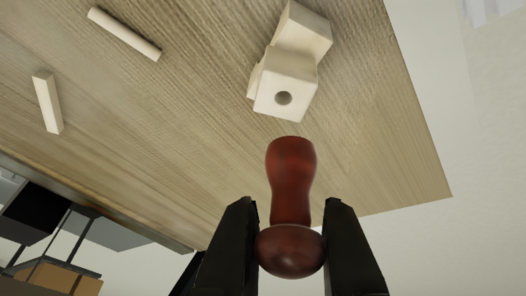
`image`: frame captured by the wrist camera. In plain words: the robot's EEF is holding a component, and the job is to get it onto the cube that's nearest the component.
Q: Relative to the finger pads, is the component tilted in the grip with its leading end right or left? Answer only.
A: Right

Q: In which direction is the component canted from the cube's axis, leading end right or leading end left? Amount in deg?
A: 0°

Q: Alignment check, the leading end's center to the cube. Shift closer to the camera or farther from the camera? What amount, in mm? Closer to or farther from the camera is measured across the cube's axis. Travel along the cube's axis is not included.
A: 5.3 mm closer

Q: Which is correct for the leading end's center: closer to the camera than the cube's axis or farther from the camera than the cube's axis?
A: Farther

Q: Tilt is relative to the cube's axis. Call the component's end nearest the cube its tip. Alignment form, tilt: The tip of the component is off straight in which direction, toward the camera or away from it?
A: The tip is off straight by 6° toward the camera.

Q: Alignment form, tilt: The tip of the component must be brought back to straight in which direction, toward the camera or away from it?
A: The tip must be brought back 6° away from the camera.
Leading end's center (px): [291, 150]
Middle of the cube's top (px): [283, 99]
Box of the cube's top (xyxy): [251, 70, 319, 124]
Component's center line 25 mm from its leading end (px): [290, 197]
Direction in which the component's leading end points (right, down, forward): [0.07, -0.80, 0.59]
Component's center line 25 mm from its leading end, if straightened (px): [290, 194]
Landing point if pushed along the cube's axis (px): [292, 107]
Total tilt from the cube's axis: 6°
